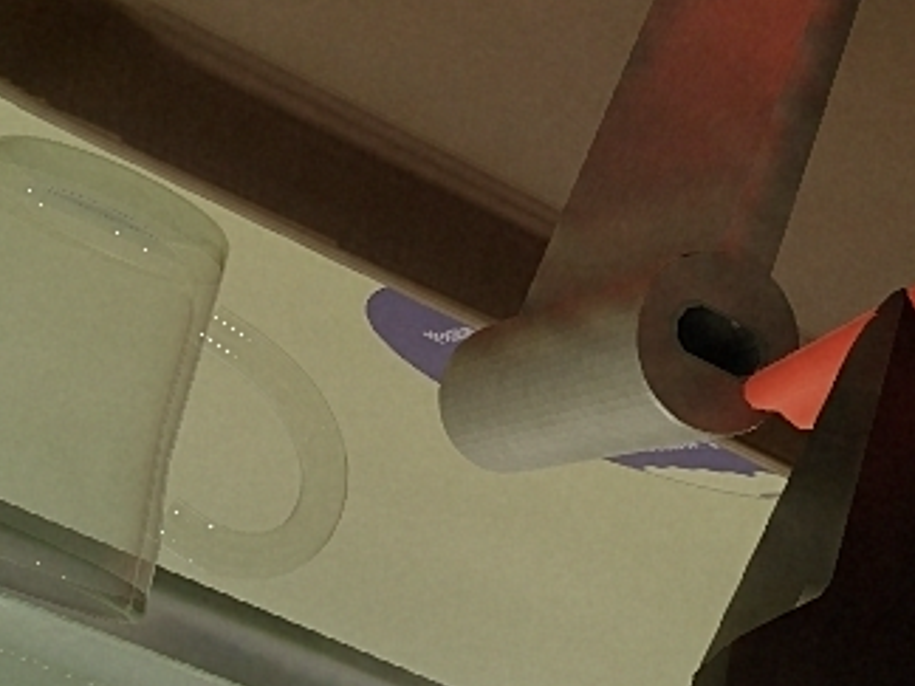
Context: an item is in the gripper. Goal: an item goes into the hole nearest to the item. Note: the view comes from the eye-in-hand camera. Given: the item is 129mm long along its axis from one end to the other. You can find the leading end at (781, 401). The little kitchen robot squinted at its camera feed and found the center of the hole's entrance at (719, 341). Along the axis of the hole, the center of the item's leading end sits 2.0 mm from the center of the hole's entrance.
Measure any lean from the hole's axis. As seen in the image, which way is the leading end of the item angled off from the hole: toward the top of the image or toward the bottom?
bottom
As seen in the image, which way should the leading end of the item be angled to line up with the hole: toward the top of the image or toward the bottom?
top
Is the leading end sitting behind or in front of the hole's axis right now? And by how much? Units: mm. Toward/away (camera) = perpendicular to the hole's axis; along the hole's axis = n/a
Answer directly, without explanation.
3.1 mm behind
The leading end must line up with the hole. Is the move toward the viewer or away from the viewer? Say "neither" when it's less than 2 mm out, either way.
Toward
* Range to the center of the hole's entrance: 15.7 cm
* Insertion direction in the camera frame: [-0.46, 0.28, 0.84]
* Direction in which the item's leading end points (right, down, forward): [-0.42, 0.40, 0.82]
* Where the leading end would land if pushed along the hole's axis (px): (769, 404)
